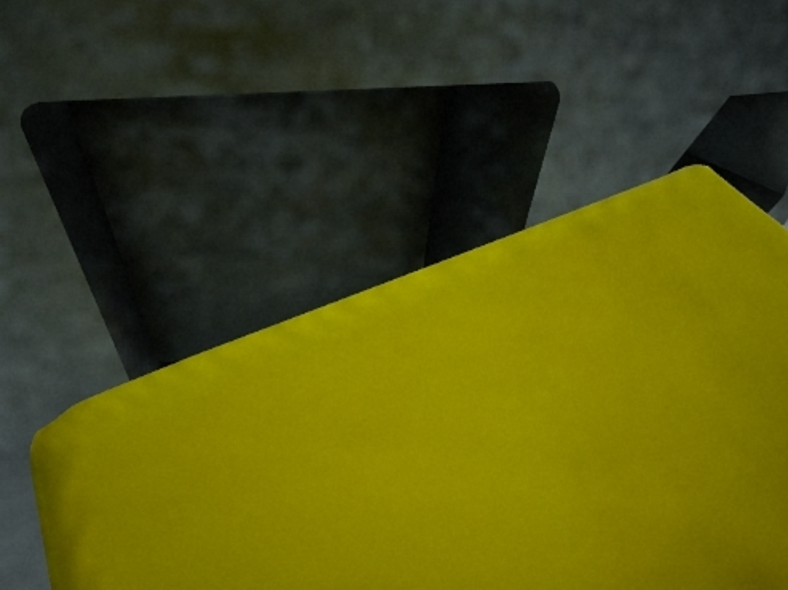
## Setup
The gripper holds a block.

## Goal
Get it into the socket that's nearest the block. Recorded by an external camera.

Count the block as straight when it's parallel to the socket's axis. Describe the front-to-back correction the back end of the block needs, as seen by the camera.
Leaning toward the camera
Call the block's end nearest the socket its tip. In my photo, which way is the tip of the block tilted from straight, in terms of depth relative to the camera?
Toward the camera
